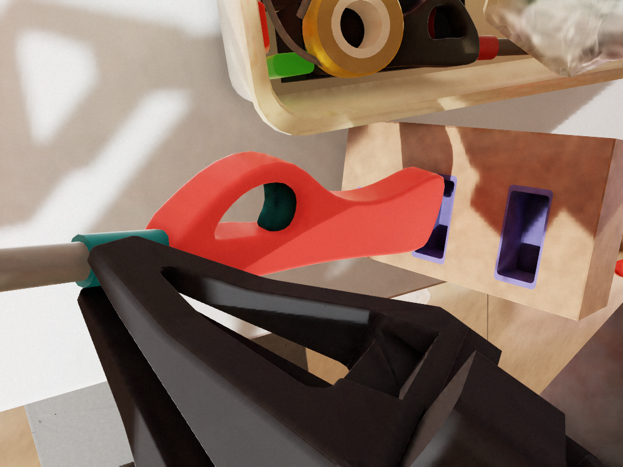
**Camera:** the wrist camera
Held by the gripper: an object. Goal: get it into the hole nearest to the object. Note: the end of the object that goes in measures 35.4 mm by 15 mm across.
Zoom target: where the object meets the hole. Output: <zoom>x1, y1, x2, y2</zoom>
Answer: <zoom>130, 0, 460, 330</zoom>
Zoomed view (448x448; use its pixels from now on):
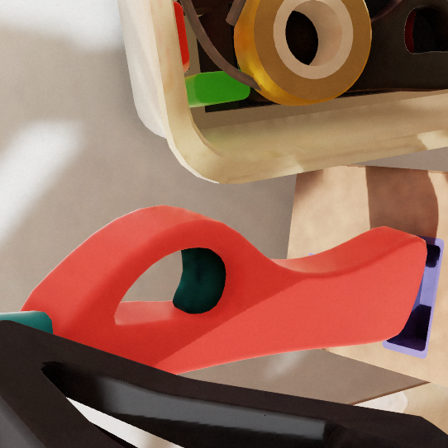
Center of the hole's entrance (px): (412, 295)
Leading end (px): (401, 281)
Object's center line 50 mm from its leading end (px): (319, 287)
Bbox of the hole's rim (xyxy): [385, 239, 441, 352]
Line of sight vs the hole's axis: 31.5°
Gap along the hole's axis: 6.0 mm
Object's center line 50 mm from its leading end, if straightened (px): (307, 286)
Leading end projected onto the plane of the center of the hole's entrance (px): (410, 281)

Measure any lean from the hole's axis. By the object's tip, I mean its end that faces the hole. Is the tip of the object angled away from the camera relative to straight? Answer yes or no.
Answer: yes

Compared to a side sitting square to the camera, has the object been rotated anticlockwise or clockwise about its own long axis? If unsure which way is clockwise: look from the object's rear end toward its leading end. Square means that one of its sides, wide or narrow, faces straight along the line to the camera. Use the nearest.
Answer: Clockwise

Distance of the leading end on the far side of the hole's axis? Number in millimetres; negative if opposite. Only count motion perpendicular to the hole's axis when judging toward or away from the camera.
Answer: 0.2

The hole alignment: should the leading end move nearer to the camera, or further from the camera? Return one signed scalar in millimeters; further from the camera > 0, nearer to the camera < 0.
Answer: -0.2

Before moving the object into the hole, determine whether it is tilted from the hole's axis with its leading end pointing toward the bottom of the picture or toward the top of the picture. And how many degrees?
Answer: Up, 0.7°

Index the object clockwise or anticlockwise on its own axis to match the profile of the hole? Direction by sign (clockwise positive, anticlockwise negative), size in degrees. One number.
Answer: -8.5

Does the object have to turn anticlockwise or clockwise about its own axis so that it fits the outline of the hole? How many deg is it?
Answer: Anticlockwise, 8.5°
